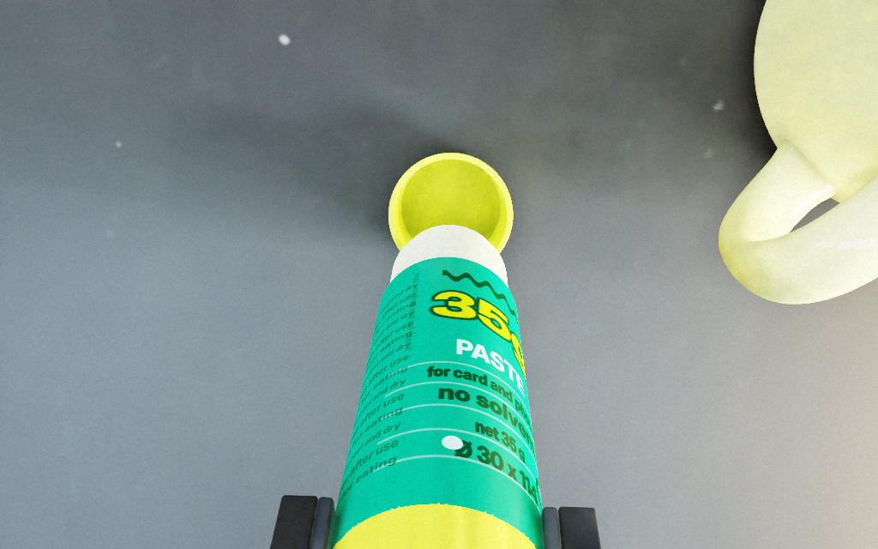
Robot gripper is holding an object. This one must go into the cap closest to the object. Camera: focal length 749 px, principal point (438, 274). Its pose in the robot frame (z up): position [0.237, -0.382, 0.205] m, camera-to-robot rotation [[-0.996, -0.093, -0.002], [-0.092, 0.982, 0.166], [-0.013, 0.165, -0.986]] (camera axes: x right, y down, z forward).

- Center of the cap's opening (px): (450, 215)
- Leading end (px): (449, 271)
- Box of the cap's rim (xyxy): [394, 158, 506, 271]
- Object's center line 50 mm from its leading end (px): (444, 392)
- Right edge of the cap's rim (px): (507, 215)
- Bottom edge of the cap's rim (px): (450, 271)
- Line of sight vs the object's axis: 26 deg
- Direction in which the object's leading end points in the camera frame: [0.03, -0.44, 0.90]
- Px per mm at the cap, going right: 4.1
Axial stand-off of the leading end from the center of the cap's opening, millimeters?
Can't tell exactly when looking along the axis: roughly 0 to 11 mm. A side view would help.
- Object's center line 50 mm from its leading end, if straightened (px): (449, 317)
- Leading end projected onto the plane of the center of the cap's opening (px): (449, 267)
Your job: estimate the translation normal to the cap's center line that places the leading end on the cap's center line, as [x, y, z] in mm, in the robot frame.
[0.9, -12.8, 0.0]
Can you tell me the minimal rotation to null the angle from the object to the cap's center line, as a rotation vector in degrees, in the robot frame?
[17, 1, 0]
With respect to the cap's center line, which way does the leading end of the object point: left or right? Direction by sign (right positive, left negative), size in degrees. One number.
1
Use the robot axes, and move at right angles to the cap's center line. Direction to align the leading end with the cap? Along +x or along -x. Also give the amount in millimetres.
+x, 0.9 mm
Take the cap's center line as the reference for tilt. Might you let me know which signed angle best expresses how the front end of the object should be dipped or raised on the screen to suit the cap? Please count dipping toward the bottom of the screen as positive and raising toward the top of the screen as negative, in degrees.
+17°
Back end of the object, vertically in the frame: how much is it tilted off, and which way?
17°, down
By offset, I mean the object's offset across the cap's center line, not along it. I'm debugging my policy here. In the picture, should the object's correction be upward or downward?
Upward
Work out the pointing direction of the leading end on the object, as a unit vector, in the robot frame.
[0.01, -0.29, -0.96]
